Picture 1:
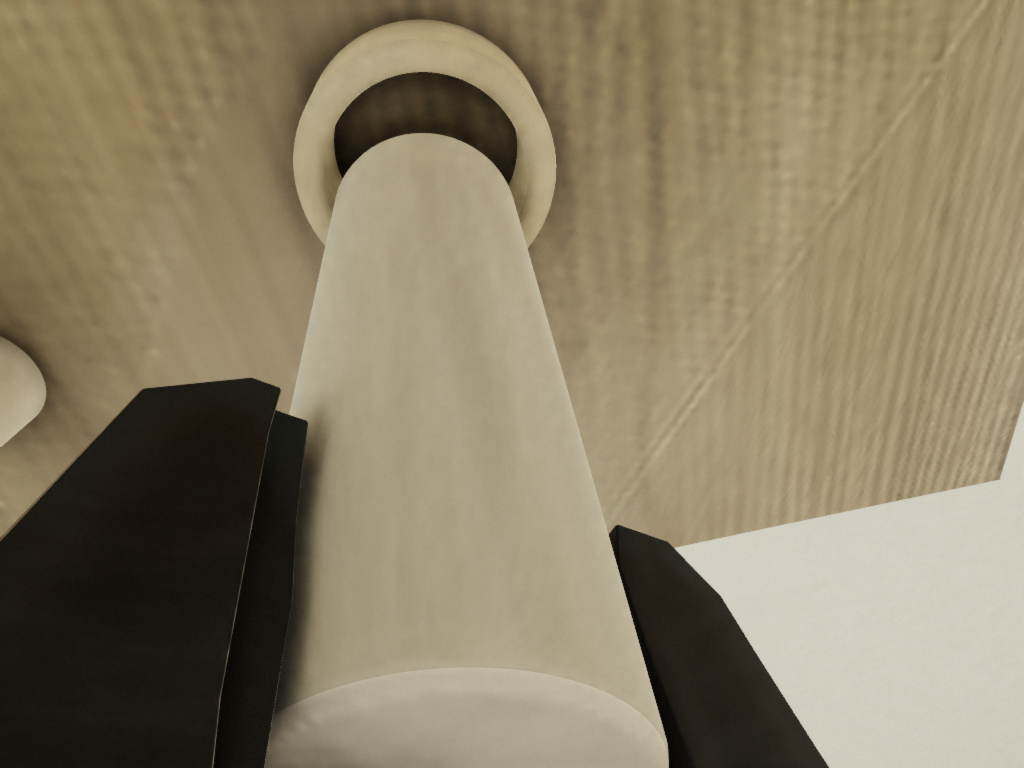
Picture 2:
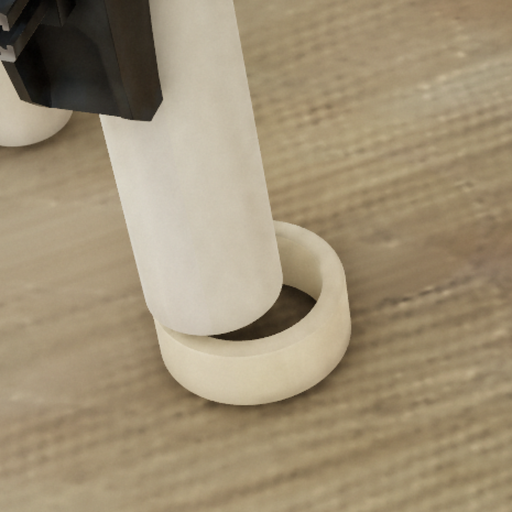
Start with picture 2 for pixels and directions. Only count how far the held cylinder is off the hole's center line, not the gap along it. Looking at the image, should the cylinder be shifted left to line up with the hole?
No
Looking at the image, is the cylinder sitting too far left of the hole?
Yes
